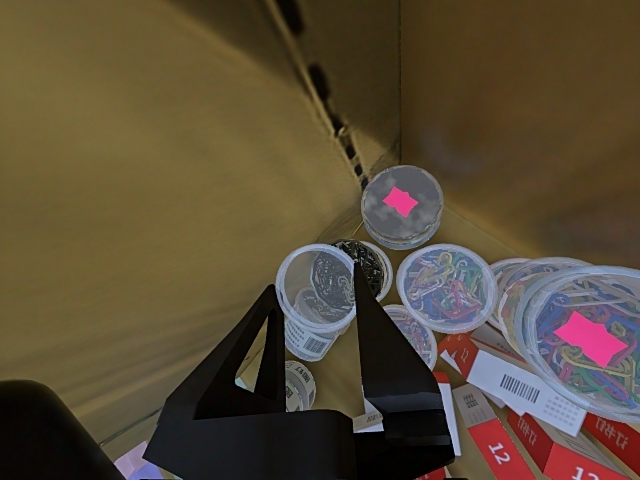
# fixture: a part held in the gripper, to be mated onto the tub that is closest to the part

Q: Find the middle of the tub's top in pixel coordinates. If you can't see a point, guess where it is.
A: [344, 275]
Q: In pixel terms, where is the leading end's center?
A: [319, 286]
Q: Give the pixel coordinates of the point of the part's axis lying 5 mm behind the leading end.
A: [317, 288]
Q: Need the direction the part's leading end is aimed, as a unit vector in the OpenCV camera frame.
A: [0.26, -0.06, 0.96]
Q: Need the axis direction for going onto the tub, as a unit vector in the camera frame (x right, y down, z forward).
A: [0.33, 0.11, 0.94]
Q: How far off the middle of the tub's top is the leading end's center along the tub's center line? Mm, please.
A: Can't tell exactly when looking along the axis: roughly 0 to 12 mm. A look from the side would help.
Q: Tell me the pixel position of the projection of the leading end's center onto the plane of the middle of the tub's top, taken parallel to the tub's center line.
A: [323, 285]
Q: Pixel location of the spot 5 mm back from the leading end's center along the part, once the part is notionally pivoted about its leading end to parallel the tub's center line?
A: [317, 286]
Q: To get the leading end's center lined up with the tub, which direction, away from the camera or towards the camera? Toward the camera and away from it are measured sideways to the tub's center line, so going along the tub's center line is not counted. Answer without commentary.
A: towards
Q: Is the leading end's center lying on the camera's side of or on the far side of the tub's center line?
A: far side
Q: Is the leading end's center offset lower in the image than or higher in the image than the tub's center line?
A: lower
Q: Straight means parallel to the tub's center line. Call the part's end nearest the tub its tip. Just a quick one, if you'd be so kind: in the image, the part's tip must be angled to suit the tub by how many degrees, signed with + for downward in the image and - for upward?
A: +10°
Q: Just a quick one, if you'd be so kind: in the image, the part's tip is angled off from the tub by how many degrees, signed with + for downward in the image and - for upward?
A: -10°
